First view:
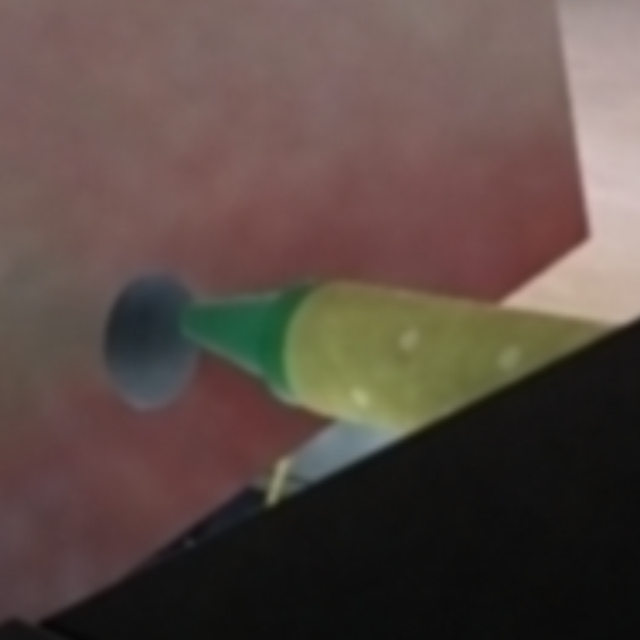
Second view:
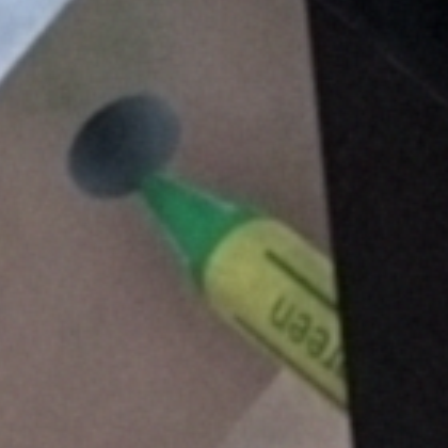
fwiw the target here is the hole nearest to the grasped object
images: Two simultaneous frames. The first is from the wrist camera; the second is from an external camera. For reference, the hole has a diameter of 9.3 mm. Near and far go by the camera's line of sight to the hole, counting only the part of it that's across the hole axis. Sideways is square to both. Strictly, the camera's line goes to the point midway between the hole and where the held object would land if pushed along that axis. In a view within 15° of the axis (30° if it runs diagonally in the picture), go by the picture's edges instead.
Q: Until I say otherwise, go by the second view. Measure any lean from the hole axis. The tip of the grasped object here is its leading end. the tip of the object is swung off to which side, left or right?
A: left
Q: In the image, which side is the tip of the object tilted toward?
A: Left
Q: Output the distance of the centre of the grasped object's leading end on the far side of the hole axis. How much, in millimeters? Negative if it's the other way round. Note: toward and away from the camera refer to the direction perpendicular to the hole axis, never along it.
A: +1.6
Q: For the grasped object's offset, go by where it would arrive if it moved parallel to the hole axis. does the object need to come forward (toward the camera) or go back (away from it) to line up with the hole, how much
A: forward, 1.6 mm
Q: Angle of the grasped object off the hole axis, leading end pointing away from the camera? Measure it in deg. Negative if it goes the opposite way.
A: +2.2
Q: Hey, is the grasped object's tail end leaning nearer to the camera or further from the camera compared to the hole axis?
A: nearer
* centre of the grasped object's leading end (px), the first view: (188, 318)
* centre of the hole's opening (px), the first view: (154, 340)
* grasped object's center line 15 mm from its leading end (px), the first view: (345, 349)
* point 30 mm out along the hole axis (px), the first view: (539, 381)
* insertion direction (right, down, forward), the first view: [-0.77, -0.05, 0.64]
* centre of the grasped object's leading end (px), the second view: (148, 184)
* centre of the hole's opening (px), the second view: (124, 147)
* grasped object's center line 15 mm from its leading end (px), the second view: (258, 274)
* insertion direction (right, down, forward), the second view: [-0.43, -0.57, 0.71]
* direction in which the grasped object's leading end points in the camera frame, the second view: [-0.52, -0.45, 0.73]
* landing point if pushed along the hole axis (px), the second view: (130, 161)
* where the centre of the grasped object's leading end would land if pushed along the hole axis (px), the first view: (156, 315)
